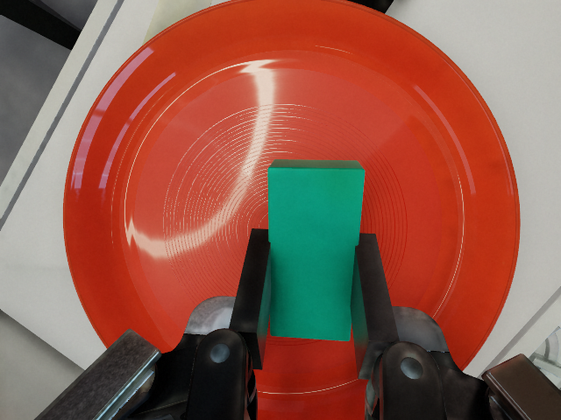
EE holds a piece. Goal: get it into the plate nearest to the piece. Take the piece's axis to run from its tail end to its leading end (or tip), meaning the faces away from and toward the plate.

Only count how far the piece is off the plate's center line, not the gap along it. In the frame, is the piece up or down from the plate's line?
It's up from the line in the frame.

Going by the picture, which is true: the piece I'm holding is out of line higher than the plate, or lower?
higher

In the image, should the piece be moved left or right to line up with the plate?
Left

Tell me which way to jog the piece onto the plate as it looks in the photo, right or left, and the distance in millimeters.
Left, 15 millimeters

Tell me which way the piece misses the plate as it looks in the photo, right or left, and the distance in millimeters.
Right, 15 millimeters

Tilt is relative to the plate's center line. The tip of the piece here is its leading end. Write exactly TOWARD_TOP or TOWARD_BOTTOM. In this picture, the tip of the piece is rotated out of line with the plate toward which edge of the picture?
TOWARD_TOP
